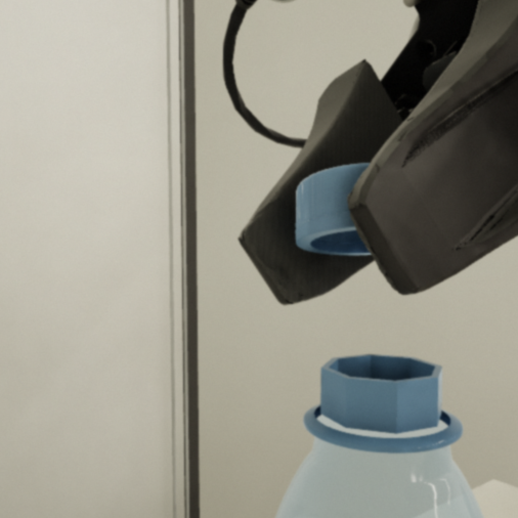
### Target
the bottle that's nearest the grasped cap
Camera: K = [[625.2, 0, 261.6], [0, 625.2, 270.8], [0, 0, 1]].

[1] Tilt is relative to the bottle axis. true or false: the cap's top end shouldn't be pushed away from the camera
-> true
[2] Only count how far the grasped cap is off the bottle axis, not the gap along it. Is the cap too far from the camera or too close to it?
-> Too far from the camera, by 7.1 mm.
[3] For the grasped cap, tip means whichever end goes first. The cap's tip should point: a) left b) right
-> a
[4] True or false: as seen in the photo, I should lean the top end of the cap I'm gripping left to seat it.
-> False
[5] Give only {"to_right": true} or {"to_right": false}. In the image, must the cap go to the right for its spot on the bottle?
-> {"to_right": true}
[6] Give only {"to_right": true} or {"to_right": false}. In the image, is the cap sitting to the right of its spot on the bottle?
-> {"to_right": false}
